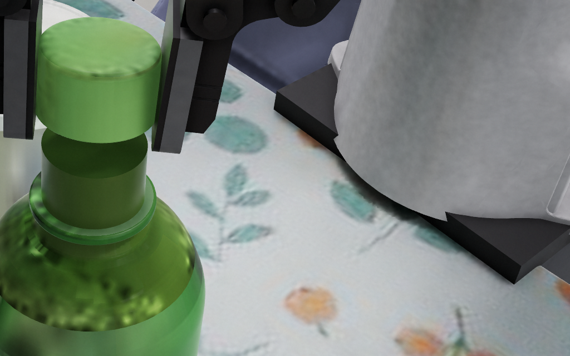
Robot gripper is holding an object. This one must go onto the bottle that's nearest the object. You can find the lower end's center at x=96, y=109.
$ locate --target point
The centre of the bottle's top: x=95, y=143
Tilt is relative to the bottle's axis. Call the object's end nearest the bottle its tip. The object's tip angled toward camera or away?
toward

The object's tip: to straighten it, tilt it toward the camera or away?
Away, by 6°.

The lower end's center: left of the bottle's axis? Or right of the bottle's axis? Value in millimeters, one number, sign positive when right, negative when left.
0.0

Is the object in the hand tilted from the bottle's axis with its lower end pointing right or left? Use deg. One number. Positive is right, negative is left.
-1
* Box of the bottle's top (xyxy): [41, 110, 147, 178]
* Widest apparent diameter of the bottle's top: 107 px
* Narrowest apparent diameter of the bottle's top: 68 px
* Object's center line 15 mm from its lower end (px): x=99, y=55
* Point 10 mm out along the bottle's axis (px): x=96, y=111
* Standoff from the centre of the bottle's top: 10.7 mm
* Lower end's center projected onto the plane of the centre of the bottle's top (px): x=95, y=143
